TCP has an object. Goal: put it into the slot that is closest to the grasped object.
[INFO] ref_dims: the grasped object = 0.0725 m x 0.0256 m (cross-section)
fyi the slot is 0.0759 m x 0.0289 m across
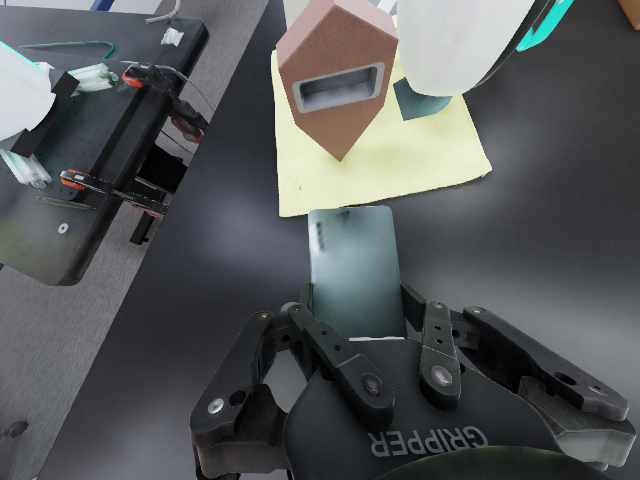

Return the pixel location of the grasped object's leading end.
[347, 210]

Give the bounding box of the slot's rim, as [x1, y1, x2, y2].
[298, 65, 378, 110]

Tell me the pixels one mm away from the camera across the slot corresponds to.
1.0

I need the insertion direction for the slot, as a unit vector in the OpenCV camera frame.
[-0.12, -0.96, 0.23]

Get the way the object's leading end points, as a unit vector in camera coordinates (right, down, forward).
[-0.06, -0.98, 0.16]

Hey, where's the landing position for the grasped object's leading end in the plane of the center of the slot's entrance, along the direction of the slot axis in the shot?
[329, 101]

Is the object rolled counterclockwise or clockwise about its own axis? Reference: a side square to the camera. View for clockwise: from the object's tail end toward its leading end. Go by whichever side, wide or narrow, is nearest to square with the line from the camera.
Clockwise

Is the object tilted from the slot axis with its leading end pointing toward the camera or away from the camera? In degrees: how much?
Toward, 3°

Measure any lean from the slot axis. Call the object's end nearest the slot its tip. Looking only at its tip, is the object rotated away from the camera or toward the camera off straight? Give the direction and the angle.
Toward the camera, 3°

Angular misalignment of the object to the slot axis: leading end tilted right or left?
Right

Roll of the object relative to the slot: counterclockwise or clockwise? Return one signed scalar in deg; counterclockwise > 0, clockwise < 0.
-8

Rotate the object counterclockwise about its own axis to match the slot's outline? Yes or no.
Yes

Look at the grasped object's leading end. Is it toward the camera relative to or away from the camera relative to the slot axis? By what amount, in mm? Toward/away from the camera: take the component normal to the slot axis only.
Away, 8.4 mm

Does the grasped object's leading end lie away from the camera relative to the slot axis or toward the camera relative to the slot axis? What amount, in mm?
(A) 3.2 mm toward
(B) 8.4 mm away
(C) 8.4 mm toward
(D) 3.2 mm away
B

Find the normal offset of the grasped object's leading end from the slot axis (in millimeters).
13.5 mm
